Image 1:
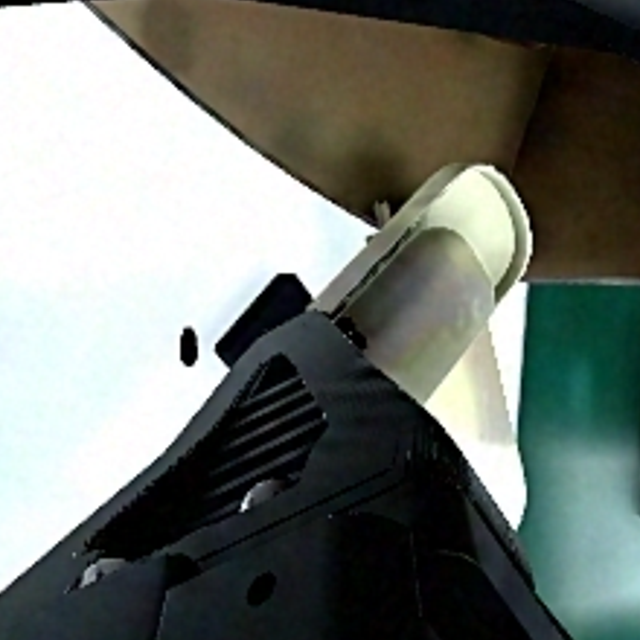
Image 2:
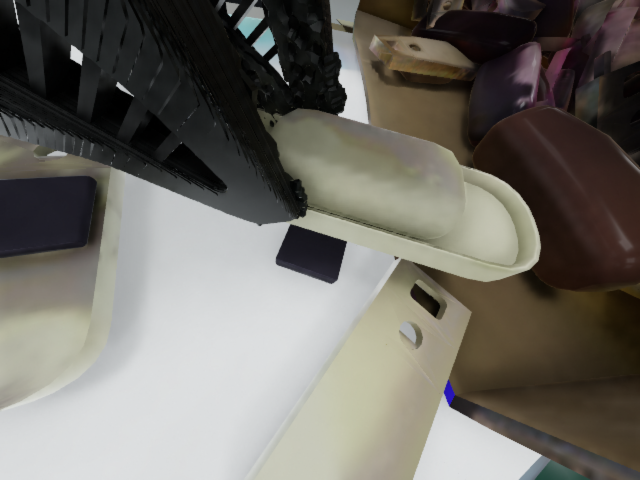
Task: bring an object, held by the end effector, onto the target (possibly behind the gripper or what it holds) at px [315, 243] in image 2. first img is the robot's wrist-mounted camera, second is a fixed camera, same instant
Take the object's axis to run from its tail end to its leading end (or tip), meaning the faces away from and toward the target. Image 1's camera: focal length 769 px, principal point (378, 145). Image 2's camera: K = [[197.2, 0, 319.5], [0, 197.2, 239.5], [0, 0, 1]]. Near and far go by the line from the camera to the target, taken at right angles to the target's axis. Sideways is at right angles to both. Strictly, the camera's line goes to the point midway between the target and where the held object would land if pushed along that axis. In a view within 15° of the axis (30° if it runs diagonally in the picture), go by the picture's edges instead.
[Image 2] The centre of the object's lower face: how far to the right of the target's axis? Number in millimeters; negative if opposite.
-2.8

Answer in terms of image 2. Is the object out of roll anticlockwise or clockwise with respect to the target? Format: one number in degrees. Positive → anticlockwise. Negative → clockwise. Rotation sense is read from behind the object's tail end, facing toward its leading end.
-1

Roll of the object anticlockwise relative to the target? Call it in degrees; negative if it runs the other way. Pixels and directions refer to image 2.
-1

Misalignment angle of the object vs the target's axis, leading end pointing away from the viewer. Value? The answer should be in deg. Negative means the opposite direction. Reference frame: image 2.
0

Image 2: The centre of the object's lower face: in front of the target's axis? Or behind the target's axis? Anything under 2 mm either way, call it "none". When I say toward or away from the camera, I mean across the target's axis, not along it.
behind

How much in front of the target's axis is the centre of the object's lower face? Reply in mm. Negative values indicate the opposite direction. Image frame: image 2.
-4.3

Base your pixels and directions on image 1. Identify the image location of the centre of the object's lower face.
(356, 353)

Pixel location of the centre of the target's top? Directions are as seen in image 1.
(290, 346)

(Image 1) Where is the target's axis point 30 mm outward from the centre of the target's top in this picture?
(373, 359)

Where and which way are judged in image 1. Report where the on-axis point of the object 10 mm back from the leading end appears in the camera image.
(385, 362)

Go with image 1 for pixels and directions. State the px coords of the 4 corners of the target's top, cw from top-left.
(296, 270), (347, 341), (285, 425), (225, 352)

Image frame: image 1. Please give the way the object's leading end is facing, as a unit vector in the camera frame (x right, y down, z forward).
[-0.61, 0.03, 0.80]

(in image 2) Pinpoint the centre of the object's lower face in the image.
(332, 187)

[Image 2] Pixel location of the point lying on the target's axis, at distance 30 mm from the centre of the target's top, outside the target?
(336, 201)

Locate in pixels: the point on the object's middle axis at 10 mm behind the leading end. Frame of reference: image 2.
(338, 160)

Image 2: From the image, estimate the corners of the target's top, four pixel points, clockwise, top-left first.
(295, 209), (351, 230), (338, 281), (274, 259)

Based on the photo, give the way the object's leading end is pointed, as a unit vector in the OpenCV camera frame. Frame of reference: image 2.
[-0.10, 0.47, 0.87]

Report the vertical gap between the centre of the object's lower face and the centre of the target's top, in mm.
30.0

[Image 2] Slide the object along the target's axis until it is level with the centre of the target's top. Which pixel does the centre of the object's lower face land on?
(313, 232)

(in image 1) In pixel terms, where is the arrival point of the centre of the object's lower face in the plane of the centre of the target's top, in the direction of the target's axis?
(274, 341)
